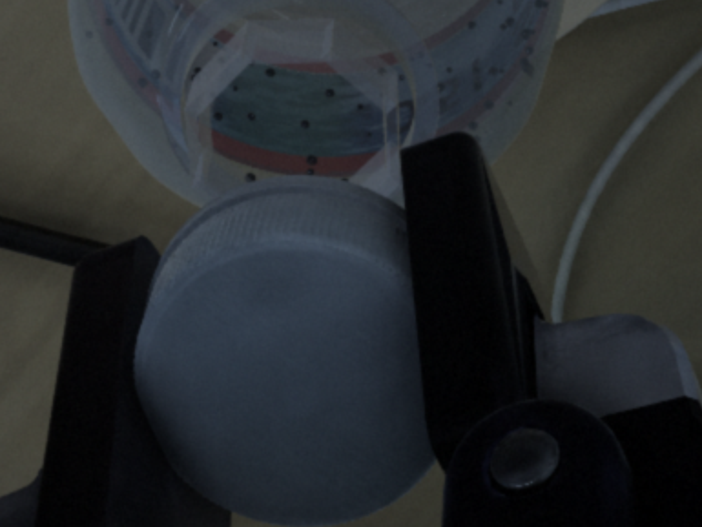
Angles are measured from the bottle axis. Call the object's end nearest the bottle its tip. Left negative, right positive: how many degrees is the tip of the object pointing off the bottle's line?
3°
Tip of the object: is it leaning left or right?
Right.
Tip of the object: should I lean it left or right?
Left.
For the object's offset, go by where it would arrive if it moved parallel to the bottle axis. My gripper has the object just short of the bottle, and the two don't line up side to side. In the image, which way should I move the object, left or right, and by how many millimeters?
Left, 3 mm
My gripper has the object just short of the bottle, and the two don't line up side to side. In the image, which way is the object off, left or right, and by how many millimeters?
Right, 3 mm
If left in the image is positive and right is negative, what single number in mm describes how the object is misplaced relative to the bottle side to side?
-3 mm
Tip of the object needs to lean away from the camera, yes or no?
No
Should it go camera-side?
Yes.
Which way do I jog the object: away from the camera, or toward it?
toward
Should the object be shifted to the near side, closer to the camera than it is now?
Yes
